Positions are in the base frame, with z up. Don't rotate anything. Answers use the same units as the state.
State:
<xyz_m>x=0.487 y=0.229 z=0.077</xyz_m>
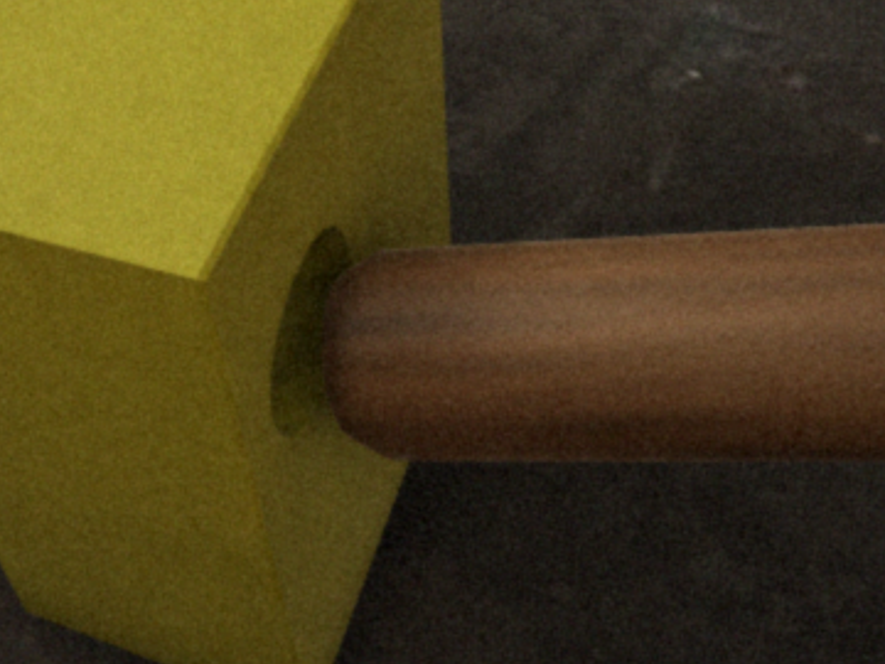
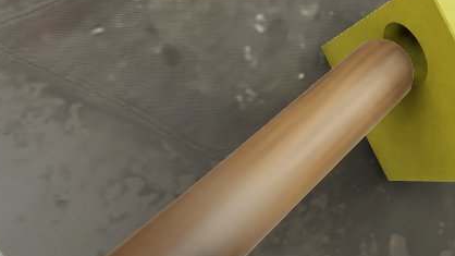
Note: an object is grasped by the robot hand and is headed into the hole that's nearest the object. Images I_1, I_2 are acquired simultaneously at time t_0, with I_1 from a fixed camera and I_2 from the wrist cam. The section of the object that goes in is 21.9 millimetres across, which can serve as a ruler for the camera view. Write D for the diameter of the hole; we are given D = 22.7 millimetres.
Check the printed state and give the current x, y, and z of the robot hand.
x=0.487 y=0.229 z=0.077
